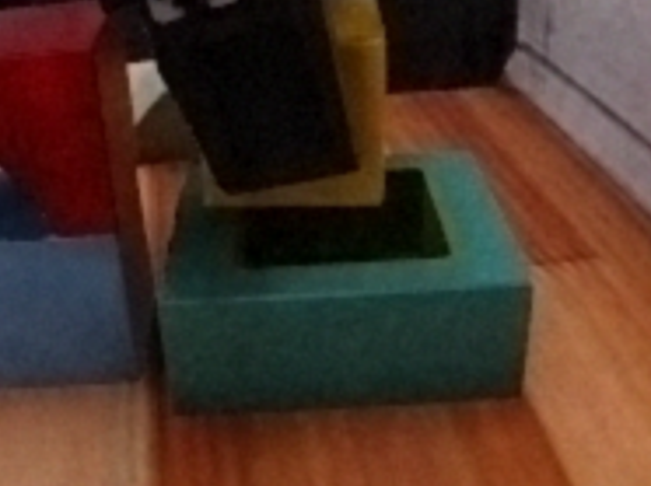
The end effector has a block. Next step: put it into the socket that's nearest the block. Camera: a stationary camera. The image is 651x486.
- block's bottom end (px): (295,172)
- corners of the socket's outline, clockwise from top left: (239,178), (421,168), (452,257), (232,269)
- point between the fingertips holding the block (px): (305,131)
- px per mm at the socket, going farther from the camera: 2.7
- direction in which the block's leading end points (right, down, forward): [0.06, 0.86, 0.51]
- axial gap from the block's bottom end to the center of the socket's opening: 3.0 mm
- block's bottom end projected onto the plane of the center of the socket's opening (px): (296,187)
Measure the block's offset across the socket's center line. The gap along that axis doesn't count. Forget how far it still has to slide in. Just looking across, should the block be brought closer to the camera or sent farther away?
closer
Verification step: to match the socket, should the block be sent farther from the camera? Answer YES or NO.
NO
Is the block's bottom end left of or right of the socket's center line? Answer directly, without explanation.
left
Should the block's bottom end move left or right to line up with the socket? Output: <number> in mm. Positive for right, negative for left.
6.7
